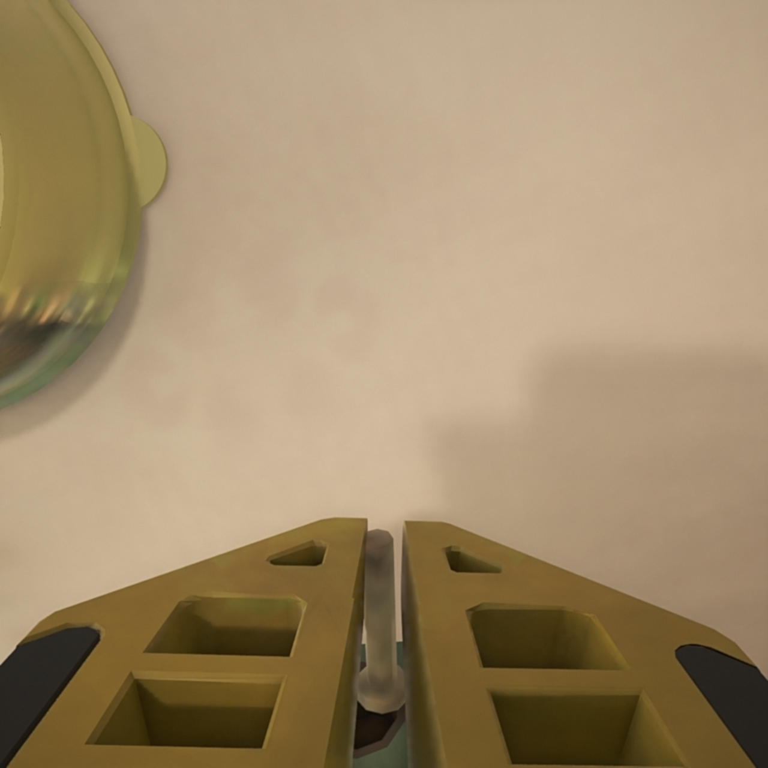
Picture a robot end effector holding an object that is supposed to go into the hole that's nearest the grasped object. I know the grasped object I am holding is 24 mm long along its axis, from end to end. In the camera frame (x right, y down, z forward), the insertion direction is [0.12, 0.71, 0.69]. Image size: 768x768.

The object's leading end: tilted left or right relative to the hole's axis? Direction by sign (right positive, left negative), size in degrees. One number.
-11

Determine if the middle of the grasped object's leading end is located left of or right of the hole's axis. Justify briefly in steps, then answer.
Leading end at (382, 693), hole at (357, 707)
Gap along the axis ≈ 3.5 mm
Pushed straight in, it lands at (386, 705)
Its miss has a component of 28.0 px right
Scale that way ≈ 7.74 px/mm
Offset = 28.0 / 7.74 = 3.6 mm
=> Right

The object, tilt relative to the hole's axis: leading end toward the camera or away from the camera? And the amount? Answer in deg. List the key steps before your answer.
Leading end at (382, 693)
20 mm back along its center line: (378, 565)
If it were straight, that would be at (359, 612)
The difference has a component of 44.2 px away from the camera
At about 7.62 px/mm, that's 44.2 / 7.62 = 5.8 mm
Its back end leans asin(5.8 / 20) = 17° that way, so its leading end points toward the camera
=> Toward, 17°

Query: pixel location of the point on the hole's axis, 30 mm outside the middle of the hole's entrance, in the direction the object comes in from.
(315, 583)

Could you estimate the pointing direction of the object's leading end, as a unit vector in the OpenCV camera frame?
[0.03, 0.91, 0.42]

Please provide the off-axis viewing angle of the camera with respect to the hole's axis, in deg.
26°
